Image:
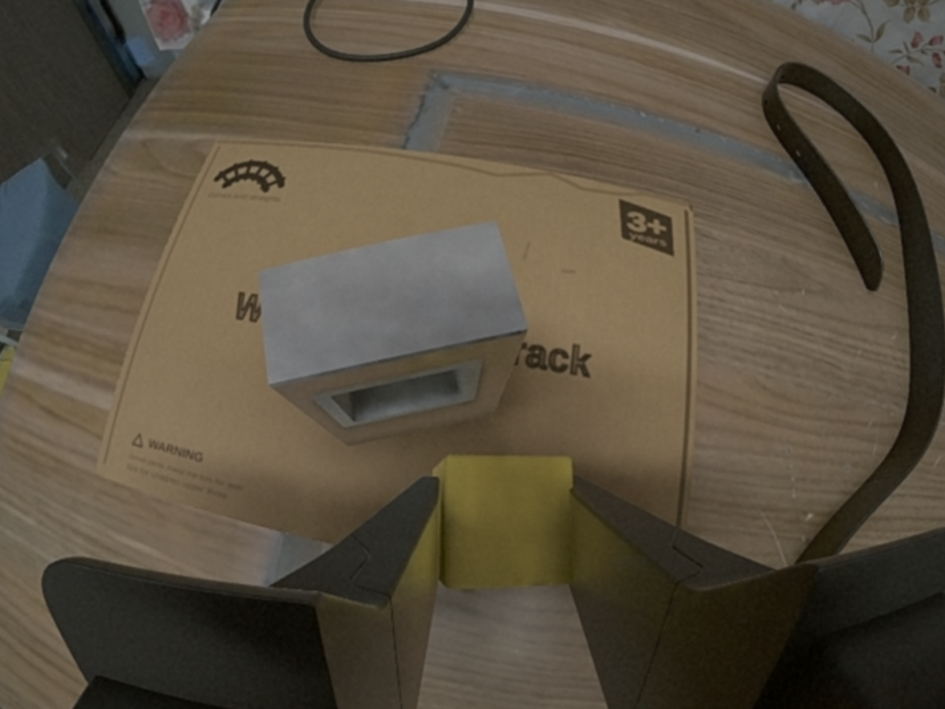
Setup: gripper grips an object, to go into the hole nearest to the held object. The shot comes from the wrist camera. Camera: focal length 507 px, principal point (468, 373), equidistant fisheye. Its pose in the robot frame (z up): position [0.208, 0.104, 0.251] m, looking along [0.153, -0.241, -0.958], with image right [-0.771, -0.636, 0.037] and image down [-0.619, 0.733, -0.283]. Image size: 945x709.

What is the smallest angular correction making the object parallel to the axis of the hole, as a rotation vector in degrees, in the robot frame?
[0, 0, 13]
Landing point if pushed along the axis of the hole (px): (477, 382)
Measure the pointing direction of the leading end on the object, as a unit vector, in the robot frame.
[0.64, -0.77, 0.00]
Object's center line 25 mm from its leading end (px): (497, 578)
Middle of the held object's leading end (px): (496, 462)
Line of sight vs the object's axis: 83.7°
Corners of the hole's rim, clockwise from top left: (329, 396), (465, 367), (462, 399), (354, 422)
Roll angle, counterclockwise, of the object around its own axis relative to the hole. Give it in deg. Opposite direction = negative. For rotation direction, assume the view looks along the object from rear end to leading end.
-7.5
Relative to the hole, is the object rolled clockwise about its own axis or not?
Yes
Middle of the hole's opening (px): (403, 398)
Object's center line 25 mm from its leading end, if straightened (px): (524, 574)
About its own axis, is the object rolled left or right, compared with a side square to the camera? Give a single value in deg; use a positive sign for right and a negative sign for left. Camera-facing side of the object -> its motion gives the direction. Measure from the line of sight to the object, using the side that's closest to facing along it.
12.8
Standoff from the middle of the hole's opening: 18.3 mm
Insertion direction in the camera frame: [-0.23, -0.94, 0.27]
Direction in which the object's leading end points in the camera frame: [0.00, -0.96, 0.28]
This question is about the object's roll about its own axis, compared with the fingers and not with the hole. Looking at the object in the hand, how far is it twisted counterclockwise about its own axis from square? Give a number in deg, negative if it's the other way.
-7.5
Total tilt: 13.2°
